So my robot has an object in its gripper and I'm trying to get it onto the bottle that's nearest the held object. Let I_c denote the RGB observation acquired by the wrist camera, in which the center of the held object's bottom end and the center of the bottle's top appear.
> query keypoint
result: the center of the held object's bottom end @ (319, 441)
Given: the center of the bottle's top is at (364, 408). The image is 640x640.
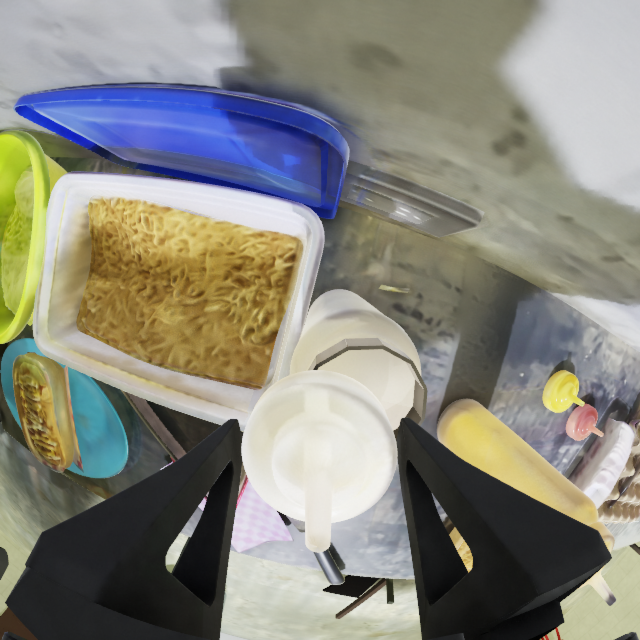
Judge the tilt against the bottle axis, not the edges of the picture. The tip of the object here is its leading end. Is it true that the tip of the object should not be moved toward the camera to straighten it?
No
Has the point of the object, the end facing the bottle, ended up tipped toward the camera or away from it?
Away from it
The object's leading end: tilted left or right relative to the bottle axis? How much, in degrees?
0°
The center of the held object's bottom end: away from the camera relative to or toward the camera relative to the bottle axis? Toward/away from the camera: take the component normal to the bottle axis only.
away
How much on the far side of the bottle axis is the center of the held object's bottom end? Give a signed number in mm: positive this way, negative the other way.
9.1
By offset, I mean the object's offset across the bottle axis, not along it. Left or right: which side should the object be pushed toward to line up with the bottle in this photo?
right
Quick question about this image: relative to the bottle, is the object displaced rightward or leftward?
It's displaced leftward.
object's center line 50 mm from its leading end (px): (317, 534)
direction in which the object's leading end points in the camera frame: [0.01, -0.10, 0.99]
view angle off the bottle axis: 26°
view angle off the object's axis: 28°
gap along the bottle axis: 4.7 mm
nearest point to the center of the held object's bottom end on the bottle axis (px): (366, 413)
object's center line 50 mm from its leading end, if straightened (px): (317, 541)
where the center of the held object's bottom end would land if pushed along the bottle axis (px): (319, 435)
